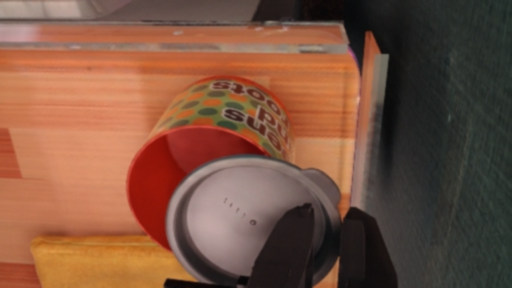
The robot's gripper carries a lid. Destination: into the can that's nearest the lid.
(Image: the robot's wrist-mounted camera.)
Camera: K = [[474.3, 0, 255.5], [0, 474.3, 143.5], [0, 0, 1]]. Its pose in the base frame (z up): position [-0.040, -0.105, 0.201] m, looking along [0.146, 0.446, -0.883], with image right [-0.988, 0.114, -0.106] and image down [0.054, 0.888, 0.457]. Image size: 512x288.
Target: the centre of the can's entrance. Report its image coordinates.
(207, 200)
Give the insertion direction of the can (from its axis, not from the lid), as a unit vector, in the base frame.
[0.00, 0.00, -1.00]
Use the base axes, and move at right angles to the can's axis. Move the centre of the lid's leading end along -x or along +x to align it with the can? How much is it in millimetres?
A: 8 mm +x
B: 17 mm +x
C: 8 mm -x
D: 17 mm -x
B
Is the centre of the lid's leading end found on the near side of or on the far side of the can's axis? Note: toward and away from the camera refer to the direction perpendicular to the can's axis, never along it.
Far side
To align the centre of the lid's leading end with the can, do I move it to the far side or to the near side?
Near side
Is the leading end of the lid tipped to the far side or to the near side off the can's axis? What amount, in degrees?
0.5° to the far side
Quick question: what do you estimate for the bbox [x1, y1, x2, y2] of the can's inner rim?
[128, 127, 288, 263]
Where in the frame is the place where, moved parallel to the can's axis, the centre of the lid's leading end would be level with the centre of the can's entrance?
(254, 222)
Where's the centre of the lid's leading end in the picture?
(254, 224)
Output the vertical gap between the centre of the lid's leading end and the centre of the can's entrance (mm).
1
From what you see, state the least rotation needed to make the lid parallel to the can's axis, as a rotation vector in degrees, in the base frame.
[-1, 0, 0]
